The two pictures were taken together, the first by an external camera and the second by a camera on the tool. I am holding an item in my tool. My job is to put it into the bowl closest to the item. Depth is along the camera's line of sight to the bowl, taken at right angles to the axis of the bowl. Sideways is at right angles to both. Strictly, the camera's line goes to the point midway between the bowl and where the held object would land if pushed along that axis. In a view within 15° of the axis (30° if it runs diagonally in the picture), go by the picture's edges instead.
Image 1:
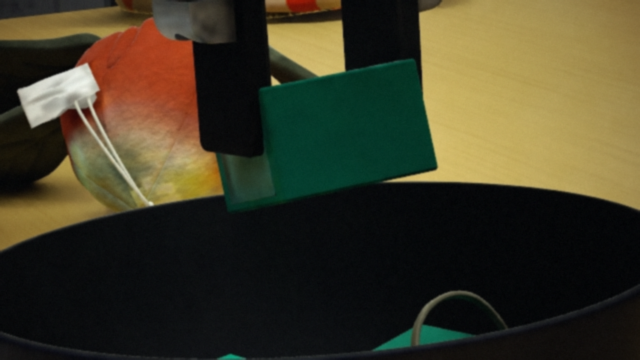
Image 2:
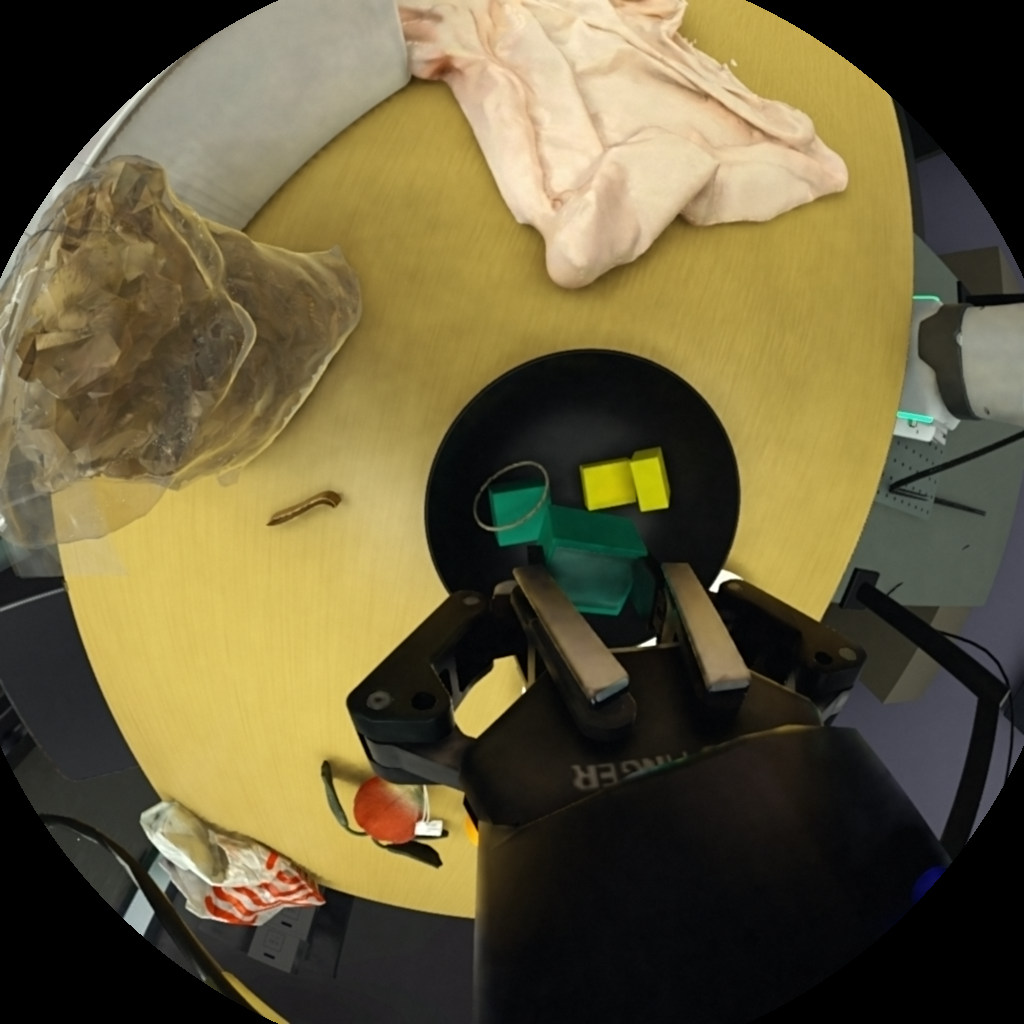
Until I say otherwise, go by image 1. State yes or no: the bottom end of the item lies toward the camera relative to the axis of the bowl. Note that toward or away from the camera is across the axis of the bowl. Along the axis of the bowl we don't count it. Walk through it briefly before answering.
Image 1: leading end at (332, 192), bowl at (315, 258)
Image 2: leading end at (579, 543), bowl at (595, 523)
Let g be the gap along the axis, d the offset away from image 1's camera, and s the offset to the right in image 1
s ≈ 5.0 mm
In image 1 it looks 15.4 mm out along the axis: 0.97 g + 0.23 d = 15.4
In image 2 it looks -11.3 mm across the axis (right is positive): -0.95 d - 0.32 s = -11.3
Solving: g = 13.5 mm, d = 10.2 mm
So: No

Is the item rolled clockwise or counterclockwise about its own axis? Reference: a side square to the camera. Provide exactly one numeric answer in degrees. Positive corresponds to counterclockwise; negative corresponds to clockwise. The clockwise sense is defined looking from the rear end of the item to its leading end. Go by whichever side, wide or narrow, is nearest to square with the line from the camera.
24

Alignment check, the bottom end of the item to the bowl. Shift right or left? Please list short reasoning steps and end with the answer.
Leading end at (332, 192), bowl at (315, 258)
Gap along the axis ≈ 13.4 mm
Pushed straight in, it lands at (335, 247)
Its miss has a component of 21.0 px right
Scale that way ≈ 4.22 px/mm
Offset = 21.0 / 4.22 = 5.0 mm
So: Left

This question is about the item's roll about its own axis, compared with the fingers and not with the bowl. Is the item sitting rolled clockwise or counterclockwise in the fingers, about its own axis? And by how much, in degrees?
Clockwise, 13°

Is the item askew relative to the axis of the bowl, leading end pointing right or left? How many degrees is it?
Right, 8°

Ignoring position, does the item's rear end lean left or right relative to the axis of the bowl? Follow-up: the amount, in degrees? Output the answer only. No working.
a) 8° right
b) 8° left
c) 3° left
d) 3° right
b

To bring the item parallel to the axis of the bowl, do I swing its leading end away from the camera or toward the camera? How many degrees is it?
Away, 12°

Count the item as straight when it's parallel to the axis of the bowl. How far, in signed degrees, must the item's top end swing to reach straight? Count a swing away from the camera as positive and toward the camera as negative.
-12°
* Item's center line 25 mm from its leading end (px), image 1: (310, 89)
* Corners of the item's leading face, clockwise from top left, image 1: (227, 214), (376, 182), (439, 169), (284, 203)
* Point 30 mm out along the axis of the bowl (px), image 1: (306, 133)
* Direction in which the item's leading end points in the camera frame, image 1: [0.21, 0.98, 0.00]
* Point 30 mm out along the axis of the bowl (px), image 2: (610, 545)
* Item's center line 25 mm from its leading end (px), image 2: (588, 578)
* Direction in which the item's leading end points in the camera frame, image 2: [0.00, -0.52, 0.86]
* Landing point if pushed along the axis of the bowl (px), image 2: (575, 533)

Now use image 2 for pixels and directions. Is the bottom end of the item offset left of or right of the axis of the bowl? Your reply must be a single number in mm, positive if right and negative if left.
-11.4
